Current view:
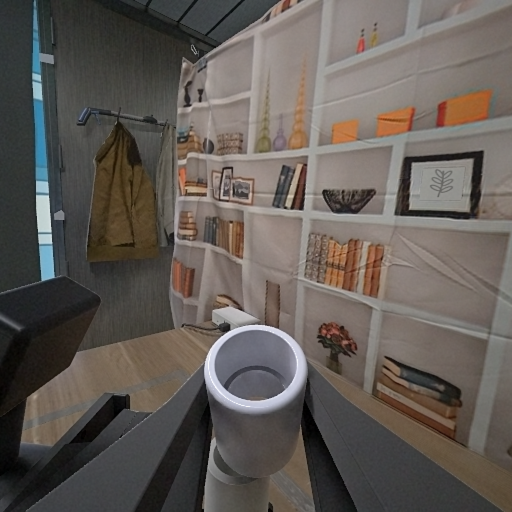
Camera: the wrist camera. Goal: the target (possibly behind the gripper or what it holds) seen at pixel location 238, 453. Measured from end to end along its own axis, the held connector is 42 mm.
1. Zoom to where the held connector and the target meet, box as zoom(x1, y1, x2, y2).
zoom(140, 282, 370, 512)
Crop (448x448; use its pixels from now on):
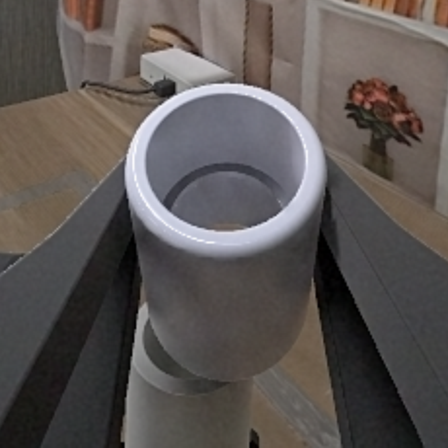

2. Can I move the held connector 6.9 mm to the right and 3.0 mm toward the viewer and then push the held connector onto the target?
Not yet. That move goes the wrong way. Tilt the held connector's rear end 2.7° to the right and 23.4° away from the viewer, pivoting on its bottom. Move the held connector 6.9 mm to the left and 3.0 mm toward the viewer. Then guide it straight on.

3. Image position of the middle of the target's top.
(192, 333)

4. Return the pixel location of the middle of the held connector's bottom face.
(227, 285)

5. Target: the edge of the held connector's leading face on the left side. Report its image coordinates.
(147, 284)

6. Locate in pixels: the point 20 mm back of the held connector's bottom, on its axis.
(226, 230)

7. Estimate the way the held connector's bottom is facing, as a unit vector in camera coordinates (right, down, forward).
[0.01, 0.85, 0.53]

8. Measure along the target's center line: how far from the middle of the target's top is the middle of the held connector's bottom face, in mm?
8.5 mm

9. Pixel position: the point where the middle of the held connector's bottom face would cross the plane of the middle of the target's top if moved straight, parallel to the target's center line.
(226, 322)

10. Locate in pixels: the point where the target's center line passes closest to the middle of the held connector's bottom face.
(193, 295)
